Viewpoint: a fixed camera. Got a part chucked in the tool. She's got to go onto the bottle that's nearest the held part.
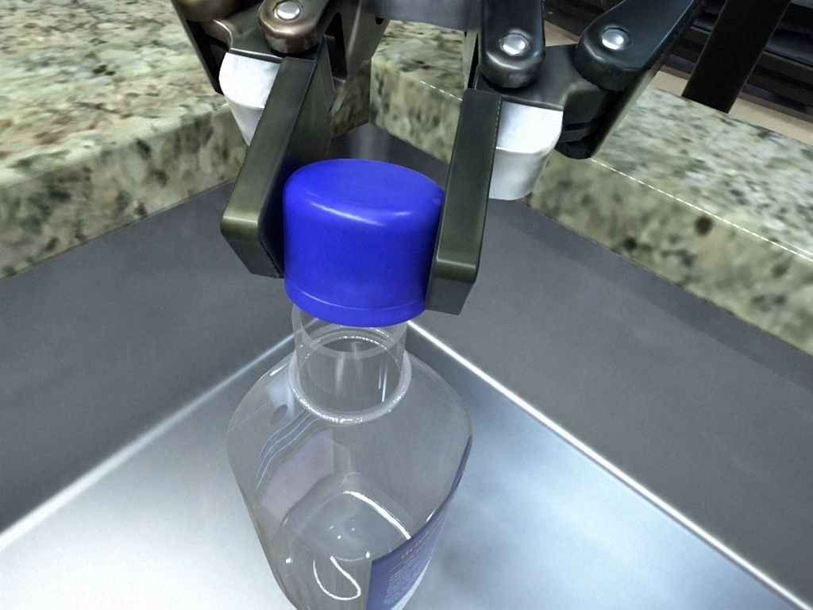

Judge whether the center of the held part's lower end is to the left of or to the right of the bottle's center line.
right
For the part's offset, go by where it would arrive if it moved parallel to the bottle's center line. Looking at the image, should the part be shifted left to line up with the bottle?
Yes
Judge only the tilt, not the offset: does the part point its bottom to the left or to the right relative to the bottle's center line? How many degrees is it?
left, 3°
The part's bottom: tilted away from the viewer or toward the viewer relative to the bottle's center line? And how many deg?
toward, 14°
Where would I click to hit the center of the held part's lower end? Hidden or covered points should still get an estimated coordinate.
[359, 285]
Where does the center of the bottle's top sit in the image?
[350, 312]
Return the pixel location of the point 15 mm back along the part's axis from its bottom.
[365, 217]
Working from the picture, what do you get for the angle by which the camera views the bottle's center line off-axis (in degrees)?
42°
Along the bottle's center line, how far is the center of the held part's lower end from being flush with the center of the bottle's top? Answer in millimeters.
8.9 mm
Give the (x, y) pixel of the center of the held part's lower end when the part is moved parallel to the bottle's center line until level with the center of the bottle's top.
[358, 314]
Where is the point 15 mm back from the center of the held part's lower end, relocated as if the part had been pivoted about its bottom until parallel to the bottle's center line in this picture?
[362, 227]
